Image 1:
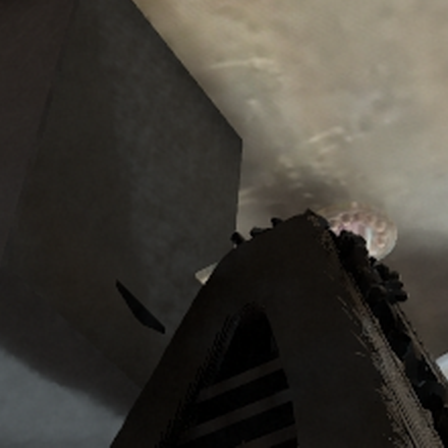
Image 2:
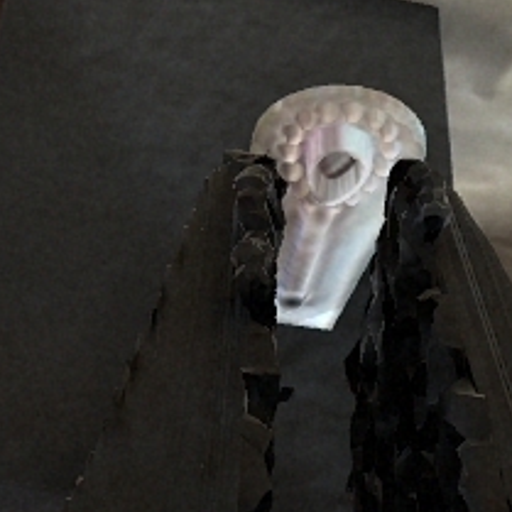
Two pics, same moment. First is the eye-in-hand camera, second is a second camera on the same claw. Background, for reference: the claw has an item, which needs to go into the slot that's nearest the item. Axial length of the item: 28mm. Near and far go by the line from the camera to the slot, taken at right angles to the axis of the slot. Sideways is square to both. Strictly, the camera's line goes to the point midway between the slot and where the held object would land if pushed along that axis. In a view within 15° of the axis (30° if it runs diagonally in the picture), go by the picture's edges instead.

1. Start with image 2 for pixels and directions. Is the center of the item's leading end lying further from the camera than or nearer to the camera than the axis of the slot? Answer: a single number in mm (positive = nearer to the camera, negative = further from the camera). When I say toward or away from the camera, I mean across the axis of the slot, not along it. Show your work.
Image 2: leading end at (280, 319), slot at (225, 392)
Image 1: leading end at (213, 291), slot at (140, 312)
Let g be the gap along the axis, d the offset away from image 2's camera, and s the offset to the right in image 2
s ≈ 1.4 mm
In image 2 it looks 7.1 mm out along the axis: 0.51 g + 0.86 d - 0.01 s = 7.1
In image 1 it looks 10.4 mm out along the axis: 0.86 g + 0.45 d + 0.23 s = 10.4
Solving: g = 10.7 mm, d = 1.9 mm
=> -1.9
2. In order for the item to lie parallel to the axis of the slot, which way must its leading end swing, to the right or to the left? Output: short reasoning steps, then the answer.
Leading end at (280, 319)
20 mm back along its center line: (332, 168)
If it were straight, that would be at (354, 173)
The difference has a component of 21.7 px to the left
At about 14.35 px/mm, that's 21.7 / 14.35 = 1.5 mm
Its tail end leans asin(1.5 / 20) = 4° that way, so its leading end points to the right
=> Left
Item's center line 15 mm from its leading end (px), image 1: (305, 254)
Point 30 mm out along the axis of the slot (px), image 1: (332, 250)
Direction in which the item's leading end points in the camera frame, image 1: [-0.84, 0.40, 0.38]
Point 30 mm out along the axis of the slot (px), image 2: (324, 188)
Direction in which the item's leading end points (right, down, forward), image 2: [-0.16, 0.68, 0.71]
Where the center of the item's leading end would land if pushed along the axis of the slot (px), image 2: (248, 381)
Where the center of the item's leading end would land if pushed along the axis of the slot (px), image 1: (149, 312)
